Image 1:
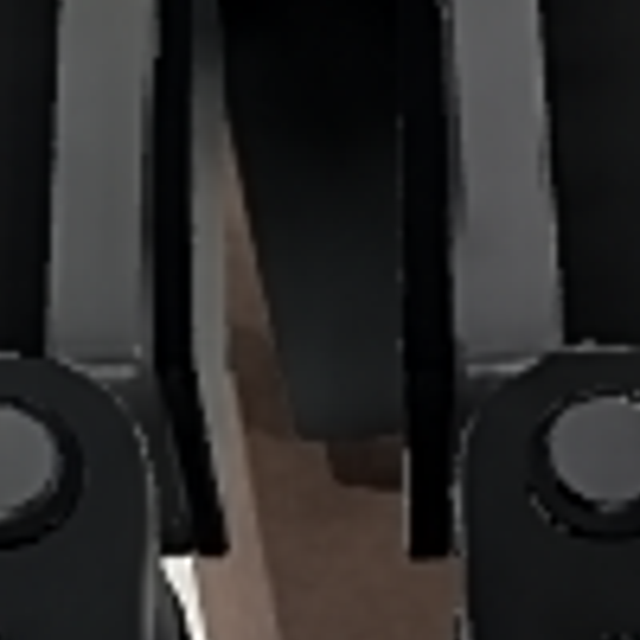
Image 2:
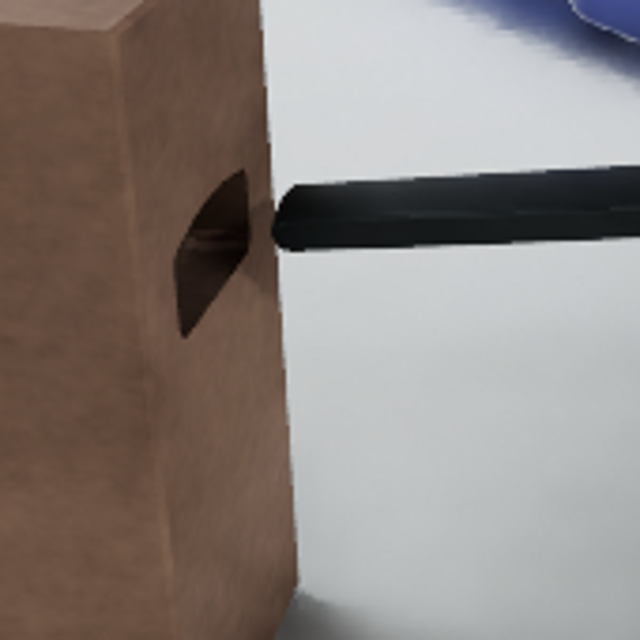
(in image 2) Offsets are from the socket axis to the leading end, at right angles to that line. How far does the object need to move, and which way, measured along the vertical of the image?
2.9 mm toward the bottom

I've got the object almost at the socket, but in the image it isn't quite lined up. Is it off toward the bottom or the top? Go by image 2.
top

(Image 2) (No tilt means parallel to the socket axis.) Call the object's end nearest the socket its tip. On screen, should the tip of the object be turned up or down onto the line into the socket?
up

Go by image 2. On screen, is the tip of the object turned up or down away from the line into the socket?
down

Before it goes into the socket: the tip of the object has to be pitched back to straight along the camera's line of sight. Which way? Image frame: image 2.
Away from the lens

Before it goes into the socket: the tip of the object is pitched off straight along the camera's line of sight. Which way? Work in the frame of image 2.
Toward the lens

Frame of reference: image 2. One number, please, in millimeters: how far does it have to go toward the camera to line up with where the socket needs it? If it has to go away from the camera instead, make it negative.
+6.1 mm

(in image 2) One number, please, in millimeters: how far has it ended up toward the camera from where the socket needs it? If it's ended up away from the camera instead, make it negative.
-6.1 mm

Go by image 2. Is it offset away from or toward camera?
Away
